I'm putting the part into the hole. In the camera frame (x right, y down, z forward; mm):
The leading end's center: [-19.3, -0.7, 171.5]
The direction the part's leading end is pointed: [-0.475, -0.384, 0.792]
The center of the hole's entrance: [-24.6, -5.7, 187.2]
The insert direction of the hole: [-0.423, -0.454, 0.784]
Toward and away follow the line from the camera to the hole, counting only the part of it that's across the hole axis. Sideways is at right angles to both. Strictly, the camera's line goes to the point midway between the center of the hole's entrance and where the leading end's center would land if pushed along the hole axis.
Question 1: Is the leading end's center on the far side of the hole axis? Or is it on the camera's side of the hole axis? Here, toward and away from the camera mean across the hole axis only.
camera's side
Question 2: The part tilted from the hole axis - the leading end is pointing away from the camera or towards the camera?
away
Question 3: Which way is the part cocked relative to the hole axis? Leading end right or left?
left
